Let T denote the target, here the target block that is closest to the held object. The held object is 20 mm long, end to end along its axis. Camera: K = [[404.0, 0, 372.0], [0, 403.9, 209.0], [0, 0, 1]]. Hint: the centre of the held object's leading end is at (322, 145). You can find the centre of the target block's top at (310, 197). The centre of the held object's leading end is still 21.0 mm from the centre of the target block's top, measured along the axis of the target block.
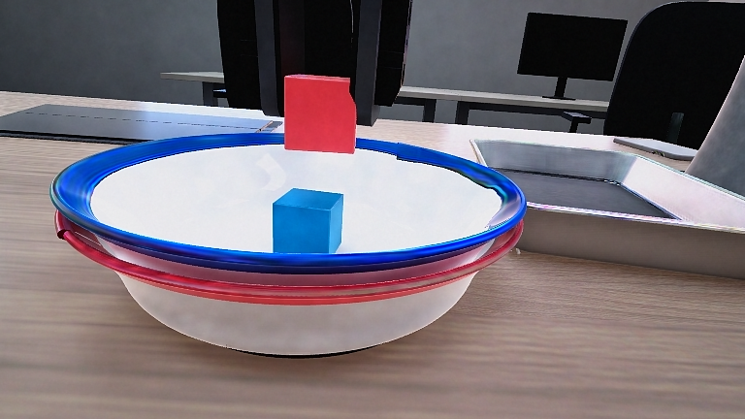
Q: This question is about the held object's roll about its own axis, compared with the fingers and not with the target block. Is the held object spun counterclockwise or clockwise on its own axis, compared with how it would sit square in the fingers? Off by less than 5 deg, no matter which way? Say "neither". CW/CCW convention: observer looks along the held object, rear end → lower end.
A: Counterclockwise
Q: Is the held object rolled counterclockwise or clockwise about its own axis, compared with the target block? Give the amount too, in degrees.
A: Counterclockwise, 10.4 deg
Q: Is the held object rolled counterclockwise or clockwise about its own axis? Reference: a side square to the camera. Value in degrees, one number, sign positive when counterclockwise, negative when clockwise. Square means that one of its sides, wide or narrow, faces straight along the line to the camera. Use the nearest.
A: -5.0
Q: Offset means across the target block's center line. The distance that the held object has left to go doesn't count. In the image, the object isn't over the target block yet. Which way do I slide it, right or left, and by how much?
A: Left, 4 mm
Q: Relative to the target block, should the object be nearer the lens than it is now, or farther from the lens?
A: Farther
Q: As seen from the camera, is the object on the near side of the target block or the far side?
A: near
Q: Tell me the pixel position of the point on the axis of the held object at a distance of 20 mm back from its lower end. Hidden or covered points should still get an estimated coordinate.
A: (324, 78)
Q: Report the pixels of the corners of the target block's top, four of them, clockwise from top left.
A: (271, 202), (292, 187), (344, 193), (330, 210)
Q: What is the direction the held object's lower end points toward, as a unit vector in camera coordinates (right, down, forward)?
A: [-0.07, 0.94, 0.34]
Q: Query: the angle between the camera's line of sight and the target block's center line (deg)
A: 72.2 deg
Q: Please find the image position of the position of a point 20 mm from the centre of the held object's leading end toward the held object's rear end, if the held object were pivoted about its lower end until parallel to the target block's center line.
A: (324, 78)
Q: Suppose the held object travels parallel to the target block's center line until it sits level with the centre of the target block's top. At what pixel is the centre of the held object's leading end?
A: (320, 208)
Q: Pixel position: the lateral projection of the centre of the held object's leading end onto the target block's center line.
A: (311, 138)
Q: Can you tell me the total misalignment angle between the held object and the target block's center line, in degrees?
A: 1.1 deg
